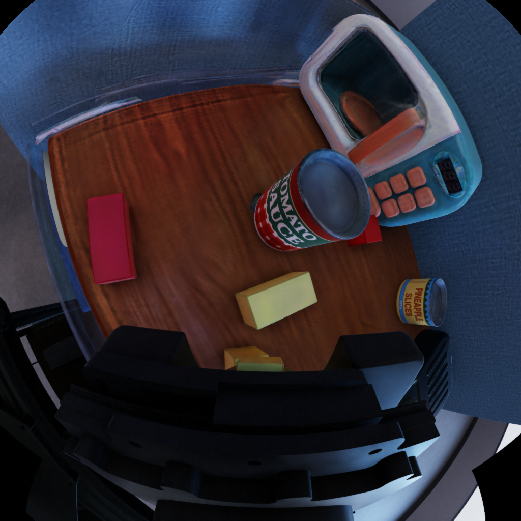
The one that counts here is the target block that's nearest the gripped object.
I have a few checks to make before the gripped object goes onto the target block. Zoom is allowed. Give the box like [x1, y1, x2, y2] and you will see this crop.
[200, 330, 300, 430]
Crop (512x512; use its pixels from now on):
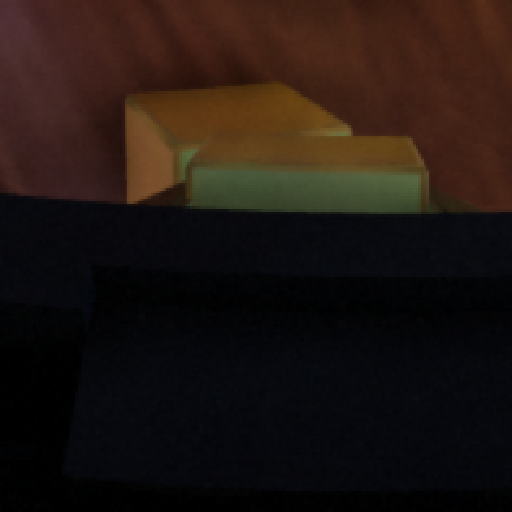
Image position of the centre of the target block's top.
(266, 222)
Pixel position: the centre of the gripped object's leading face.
(309, 235)
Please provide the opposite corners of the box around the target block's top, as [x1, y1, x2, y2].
[172, 123, 355, 319]
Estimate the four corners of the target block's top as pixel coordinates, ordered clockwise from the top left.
(172, 144), (355, 123), (352, 291), (176, 319)
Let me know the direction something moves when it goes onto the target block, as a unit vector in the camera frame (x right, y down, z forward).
[-0.39, 0.08, 0.92]
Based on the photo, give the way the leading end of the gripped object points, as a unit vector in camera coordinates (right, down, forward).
[0.00, 0.26, 0.97]
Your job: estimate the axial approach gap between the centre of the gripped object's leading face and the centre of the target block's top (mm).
16.3
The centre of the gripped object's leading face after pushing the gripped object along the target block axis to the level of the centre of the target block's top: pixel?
(267, 198)
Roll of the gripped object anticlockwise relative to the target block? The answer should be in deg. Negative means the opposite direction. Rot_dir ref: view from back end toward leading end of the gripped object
-3
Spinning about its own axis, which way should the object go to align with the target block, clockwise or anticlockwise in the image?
It should go anticlockwise.
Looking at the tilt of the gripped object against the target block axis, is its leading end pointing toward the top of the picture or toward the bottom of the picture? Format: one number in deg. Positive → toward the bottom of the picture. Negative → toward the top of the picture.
10
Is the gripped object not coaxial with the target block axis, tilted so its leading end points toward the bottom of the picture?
Yes
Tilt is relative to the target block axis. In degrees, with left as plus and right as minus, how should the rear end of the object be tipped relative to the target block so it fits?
-23°
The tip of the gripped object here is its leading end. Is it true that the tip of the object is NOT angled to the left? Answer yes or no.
yes
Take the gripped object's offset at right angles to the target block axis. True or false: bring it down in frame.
True
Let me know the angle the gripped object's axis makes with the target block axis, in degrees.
25
